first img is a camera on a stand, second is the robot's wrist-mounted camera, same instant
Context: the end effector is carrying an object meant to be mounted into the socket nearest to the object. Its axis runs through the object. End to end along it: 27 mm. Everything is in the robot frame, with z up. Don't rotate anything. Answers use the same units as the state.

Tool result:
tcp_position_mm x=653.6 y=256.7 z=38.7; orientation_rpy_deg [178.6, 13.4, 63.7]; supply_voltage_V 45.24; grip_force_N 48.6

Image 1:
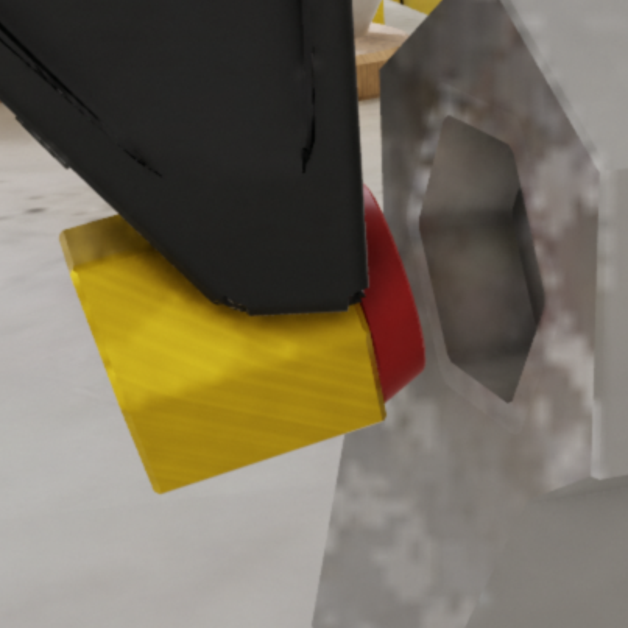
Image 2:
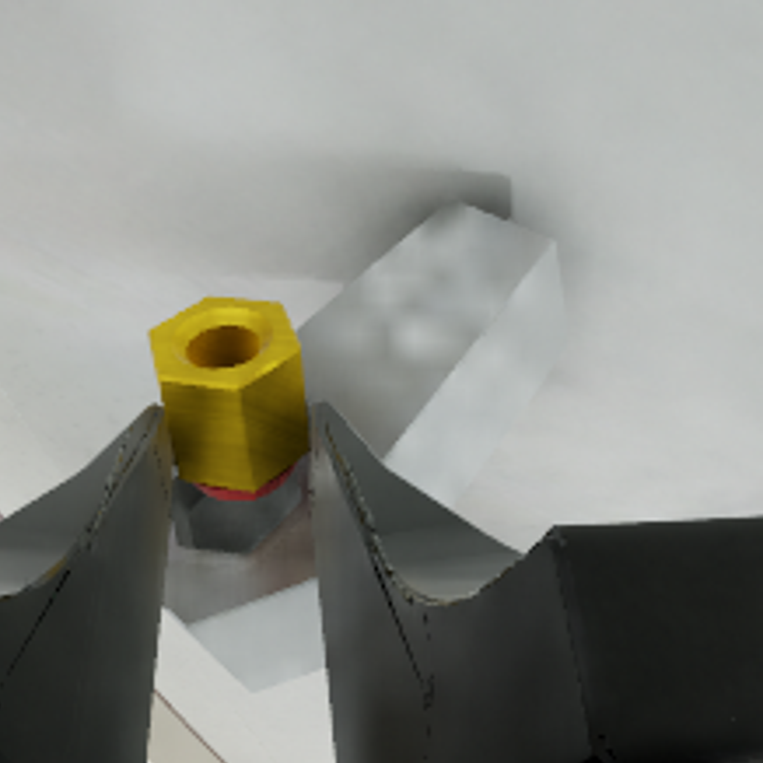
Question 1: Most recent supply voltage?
45.24 V

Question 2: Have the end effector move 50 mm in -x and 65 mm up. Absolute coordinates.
x=603.6 y=256.7 z=103.7
